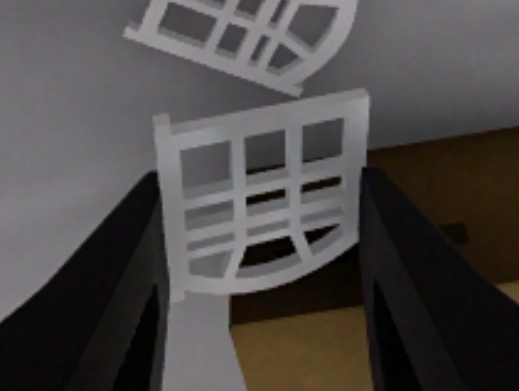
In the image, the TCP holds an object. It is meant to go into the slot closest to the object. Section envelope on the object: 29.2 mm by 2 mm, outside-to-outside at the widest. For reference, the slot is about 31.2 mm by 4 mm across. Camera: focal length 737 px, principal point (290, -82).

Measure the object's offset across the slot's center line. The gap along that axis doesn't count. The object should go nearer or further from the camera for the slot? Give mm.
Further, 4 mm.
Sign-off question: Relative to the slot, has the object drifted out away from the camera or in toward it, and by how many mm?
In toward the camera, 4 mm
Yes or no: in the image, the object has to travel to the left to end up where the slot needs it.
No
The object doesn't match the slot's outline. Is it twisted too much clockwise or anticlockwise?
anticlockwise
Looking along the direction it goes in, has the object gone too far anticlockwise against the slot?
Yes
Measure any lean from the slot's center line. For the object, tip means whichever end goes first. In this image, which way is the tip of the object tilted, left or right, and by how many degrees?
Left, 10 degrees
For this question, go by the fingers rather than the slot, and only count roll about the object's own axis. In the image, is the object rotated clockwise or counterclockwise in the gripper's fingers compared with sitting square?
counterclockwise
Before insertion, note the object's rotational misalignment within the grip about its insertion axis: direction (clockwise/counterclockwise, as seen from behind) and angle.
Counterclockwise, 15°
